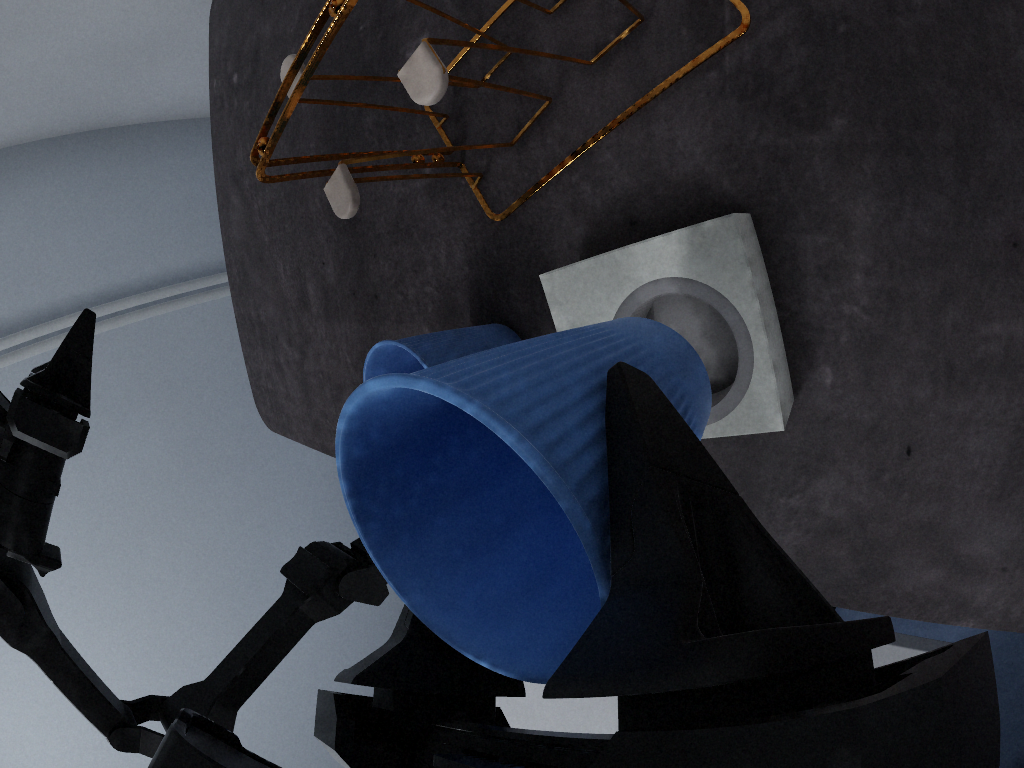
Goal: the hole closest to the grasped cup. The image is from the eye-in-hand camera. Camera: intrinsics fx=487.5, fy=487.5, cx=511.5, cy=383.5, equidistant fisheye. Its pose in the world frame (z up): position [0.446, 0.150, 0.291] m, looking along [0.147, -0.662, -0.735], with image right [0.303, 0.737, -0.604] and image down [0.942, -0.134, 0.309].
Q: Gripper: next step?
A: Move the grasped cup 10.0 mm left and 9.4 mm down in the image. Then push it straight in.
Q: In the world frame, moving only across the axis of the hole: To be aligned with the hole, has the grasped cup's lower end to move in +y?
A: No
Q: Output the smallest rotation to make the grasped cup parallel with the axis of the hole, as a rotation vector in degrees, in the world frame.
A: [0, -1, 0]
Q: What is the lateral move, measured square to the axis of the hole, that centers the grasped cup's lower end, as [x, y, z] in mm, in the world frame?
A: [4.9, -12.8, 0.0]
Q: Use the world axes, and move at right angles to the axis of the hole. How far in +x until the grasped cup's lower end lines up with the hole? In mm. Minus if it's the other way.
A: 4.9
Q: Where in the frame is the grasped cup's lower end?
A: (641, 389)
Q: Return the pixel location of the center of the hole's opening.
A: (677, 355)
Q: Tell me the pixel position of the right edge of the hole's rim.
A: (737, 369)
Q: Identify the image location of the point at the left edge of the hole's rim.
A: (621, 342)
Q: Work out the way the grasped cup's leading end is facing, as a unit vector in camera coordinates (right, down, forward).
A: [0.60, -0.33, 0.72]
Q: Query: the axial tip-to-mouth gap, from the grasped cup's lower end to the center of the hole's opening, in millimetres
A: 77.1 mm
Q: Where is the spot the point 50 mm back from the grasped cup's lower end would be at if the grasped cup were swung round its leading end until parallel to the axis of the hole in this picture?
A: (577, 441)
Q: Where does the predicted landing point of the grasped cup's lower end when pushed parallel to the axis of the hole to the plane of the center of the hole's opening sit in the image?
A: (697, 342)
